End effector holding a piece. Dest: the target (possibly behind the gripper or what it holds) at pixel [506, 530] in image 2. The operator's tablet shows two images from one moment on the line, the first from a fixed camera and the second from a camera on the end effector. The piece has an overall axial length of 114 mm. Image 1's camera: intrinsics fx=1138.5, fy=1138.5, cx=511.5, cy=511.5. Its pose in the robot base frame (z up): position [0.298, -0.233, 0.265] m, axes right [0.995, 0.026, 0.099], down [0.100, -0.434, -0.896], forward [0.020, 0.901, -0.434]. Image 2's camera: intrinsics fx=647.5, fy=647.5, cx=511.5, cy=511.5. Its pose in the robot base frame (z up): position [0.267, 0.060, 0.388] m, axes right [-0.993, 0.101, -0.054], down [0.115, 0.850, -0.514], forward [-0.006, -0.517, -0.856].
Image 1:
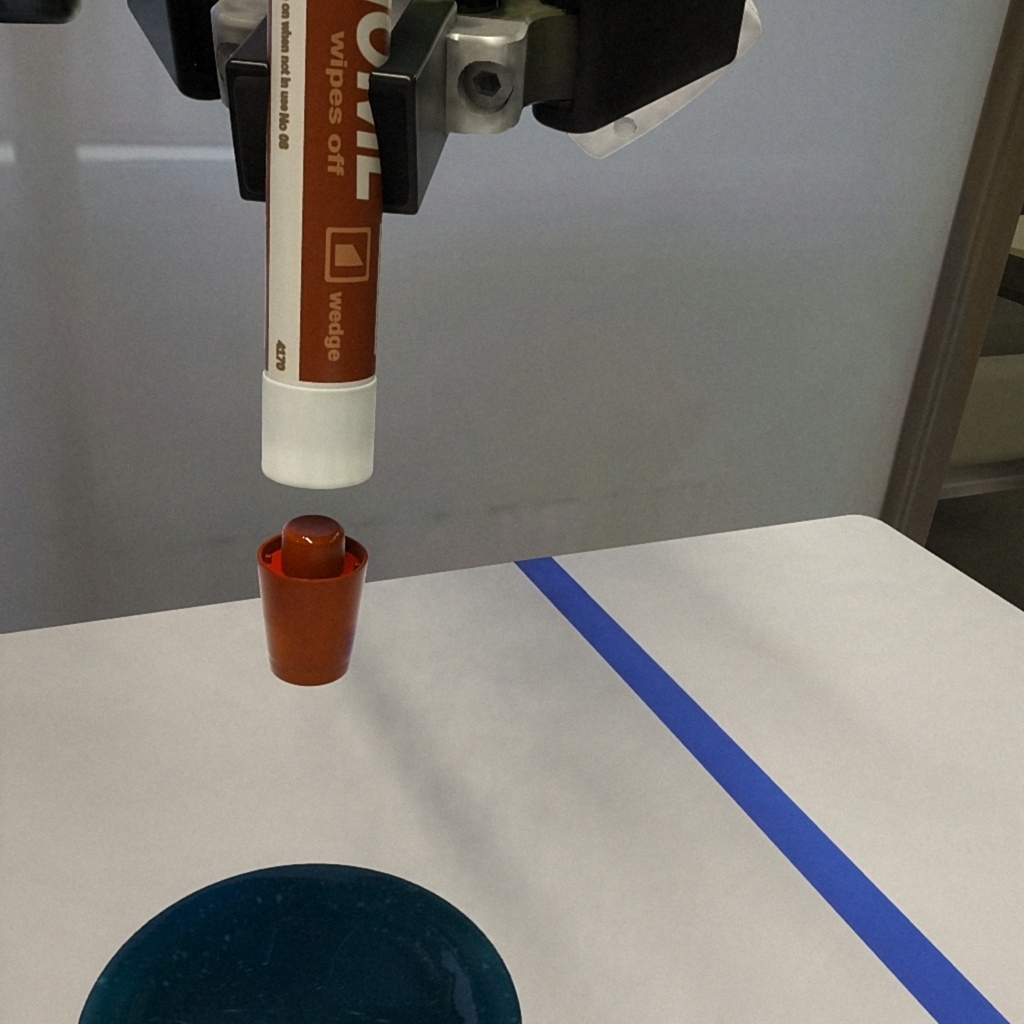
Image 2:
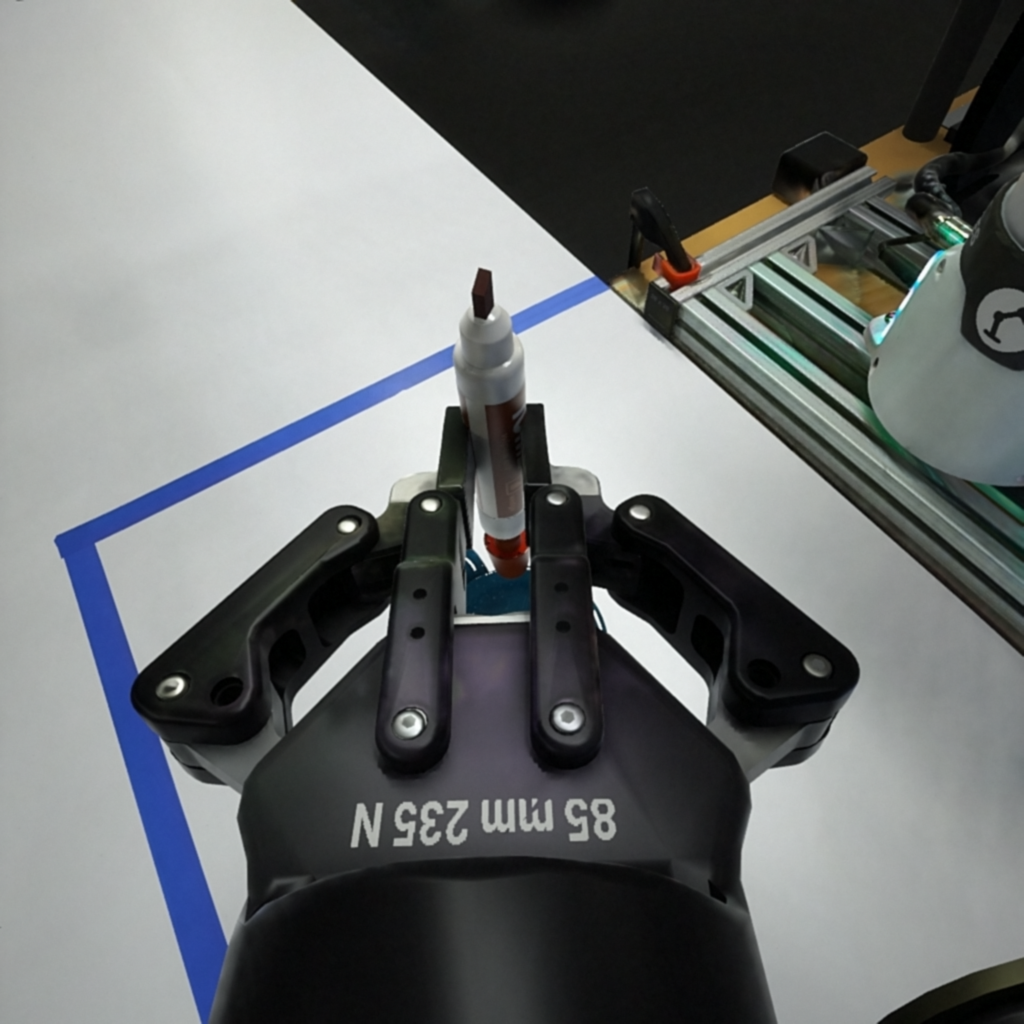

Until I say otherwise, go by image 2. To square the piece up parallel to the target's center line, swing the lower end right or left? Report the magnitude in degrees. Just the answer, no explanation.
right, 1°

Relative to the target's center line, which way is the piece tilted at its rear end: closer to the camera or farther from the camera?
closer

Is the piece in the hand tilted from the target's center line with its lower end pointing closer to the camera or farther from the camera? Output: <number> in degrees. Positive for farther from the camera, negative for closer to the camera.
5
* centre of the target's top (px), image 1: (313, 525)
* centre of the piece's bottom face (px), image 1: (317, 470)
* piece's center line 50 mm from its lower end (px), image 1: (326, 157)
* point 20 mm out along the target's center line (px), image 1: (316, 415)
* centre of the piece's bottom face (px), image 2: (504, 517)
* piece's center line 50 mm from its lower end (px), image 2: (496, 443)
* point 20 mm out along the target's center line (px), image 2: (503, 502)
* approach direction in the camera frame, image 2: [0.05, 0.51, 0.86]
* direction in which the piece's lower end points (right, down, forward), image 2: [0.03, 0.44, 0.90]
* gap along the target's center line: 10.2 mm
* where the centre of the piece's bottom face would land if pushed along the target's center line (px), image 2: (505, 530)
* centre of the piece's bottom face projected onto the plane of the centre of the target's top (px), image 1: (316, 525)

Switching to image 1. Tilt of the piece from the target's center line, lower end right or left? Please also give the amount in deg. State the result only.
0°
